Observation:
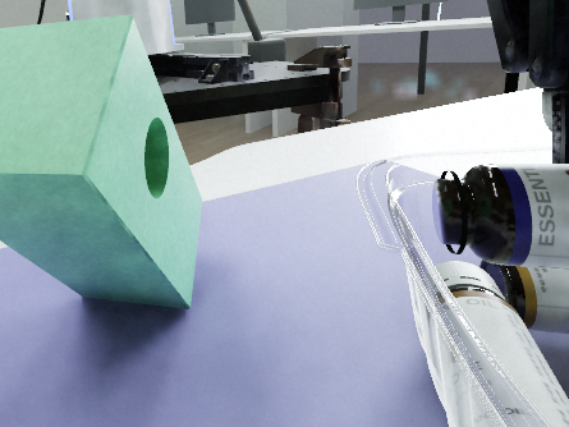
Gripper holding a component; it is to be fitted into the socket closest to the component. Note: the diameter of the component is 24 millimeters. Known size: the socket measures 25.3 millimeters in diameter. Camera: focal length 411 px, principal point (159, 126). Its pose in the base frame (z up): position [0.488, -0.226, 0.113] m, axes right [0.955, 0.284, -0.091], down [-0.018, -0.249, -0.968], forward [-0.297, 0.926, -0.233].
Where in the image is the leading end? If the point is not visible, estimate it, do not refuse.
(440, 211)

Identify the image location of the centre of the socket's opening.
(157, 157)

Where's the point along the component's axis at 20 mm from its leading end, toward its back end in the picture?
(540, 214)

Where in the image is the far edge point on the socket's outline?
(169, 159)

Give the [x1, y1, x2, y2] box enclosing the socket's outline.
[144, 117, 169, 198]

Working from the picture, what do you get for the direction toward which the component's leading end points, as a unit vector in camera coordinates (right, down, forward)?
[-0.93, 0.03, 0.36]

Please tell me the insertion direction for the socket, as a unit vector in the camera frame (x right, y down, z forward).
[-0.95, 0.02, 0.30]

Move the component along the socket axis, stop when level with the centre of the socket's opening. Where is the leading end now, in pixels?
(156, 200)

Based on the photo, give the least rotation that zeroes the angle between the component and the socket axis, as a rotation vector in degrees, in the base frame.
[0, 2, 4]

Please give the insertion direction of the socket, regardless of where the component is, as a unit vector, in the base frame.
[-1.00, 0.00, 0.00]

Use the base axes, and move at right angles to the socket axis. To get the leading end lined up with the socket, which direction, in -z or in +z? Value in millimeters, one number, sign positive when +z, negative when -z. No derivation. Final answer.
+12.0

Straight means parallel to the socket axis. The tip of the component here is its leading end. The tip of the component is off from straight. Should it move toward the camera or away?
toward

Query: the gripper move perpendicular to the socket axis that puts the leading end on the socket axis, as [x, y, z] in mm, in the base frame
[0.0, 5.5, 12.0]

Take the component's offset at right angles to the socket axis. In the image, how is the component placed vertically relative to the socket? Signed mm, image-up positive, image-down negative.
-13.1 mm

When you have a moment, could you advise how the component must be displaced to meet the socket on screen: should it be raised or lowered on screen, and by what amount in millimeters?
Raised, 13.1 mm

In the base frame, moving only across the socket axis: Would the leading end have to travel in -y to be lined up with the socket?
no
